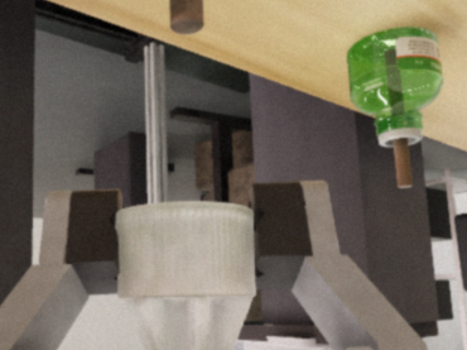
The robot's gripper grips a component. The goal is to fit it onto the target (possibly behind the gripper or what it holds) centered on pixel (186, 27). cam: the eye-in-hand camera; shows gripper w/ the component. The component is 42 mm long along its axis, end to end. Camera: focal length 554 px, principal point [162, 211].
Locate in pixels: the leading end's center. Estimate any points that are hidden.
[183, 213]
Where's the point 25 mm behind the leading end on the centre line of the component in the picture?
[188, 337]
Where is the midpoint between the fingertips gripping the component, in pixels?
[185, 194]
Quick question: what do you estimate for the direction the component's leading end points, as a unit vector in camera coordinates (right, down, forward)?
[-0.03, -0.99, 0.17]
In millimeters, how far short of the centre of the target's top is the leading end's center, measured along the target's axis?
36.7 mm
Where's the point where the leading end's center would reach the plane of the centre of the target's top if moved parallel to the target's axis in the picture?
[178, 45]
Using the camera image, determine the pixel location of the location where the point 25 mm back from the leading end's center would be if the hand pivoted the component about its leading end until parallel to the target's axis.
[187, 337]
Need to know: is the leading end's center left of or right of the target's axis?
Left
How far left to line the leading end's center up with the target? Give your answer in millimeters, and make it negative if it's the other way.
-2.0
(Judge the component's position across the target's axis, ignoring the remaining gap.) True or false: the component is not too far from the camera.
False
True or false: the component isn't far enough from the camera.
False
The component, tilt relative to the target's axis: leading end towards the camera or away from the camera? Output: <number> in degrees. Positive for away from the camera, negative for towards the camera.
0
